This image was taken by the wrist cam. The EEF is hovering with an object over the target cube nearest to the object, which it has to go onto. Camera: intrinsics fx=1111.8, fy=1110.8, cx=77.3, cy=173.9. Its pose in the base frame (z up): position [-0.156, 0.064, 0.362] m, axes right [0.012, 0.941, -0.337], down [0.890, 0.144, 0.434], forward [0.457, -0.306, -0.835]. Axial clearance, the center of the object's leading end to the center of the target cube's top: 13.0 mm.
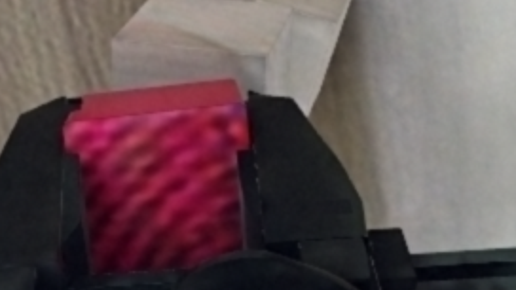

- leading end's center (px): (165, 163)
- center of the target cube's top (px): (184, 119)
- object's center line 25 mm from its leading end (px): (164, 197)
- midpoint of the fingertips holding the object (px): (162, 152)
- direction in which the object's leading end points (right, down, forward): [0.09, -0.23, 0.97]
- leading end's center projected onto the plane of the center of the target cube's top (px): (184, 135)
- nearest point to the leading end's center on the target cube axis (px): (166, 147)

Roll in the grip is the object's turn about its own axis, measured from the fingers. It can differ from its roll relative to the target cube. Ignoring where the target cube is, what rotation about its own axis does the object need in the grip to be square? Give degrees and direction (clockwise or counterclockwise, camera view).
2° clockwise

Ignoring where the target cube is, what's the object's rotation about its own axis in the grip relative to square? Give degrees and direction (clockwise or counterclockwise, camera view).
2° counterclockwise

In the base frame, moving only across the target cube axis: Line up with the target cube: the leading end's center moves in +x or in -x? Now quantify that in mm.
-x, 3 mm

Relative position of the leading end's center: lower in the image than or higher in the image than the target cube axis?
lower

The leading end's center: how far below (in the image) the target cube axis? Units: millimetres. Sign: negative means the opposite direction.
3

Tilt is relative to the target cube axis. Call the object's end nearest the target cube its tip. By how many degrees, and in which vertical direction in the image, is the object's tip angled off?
14° down

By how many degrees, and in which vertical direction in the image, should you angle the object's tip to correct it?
14° up

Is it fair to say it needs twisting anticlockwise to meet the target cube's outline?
No

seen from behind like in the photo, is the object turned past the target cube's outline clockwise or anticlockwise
anticlockwise

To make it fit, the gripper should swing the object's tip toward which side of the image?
Right

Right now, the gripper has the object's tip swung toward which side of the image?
Left

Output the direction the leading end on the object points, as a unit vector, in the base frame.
[0.24, -0.25, -0.94]

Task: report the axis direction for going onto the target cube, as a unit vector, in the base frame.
[0.00, 0.00, -1.00]

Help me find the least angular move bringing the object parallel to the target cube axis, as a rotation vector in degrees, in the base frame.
[14, 14, 0]
